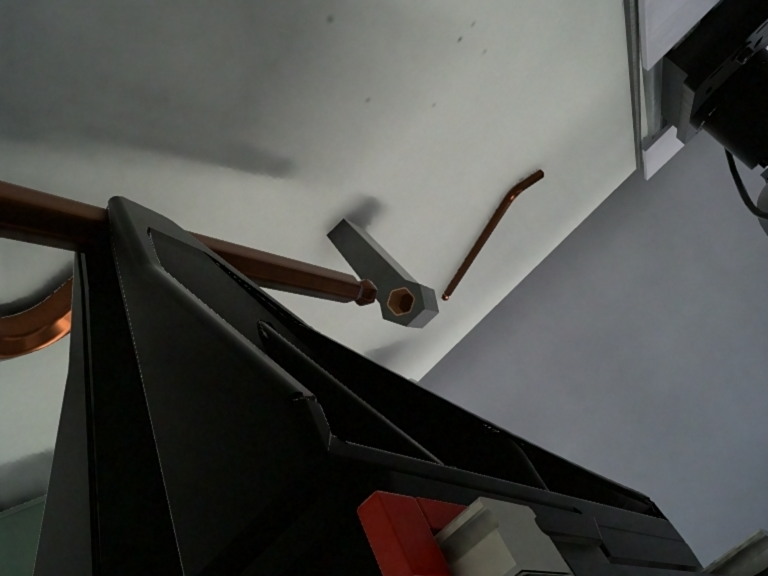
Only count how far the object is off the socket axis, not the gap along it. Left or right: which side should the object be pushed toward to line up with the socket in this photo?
left
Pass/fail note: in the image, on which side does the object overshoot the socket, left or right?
Right
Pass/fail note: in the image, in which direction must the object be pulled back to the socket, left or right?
Left
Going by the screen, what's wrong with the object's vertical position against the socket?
It's low
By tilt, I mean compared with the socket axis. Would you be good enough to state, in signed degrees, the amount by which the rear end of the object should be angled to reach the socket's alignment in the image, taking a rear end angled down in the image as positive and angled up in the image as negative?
+3°
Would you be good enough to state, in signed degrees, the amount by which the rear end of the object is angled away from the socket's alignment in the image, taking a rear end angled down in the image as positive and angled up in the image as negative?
-3°
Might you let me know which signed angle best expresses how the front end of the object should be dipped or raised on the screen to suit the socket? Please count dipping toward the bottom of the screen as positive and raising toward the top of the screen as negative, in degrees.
-3°
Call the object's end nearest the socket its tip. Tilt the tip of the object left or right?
Left
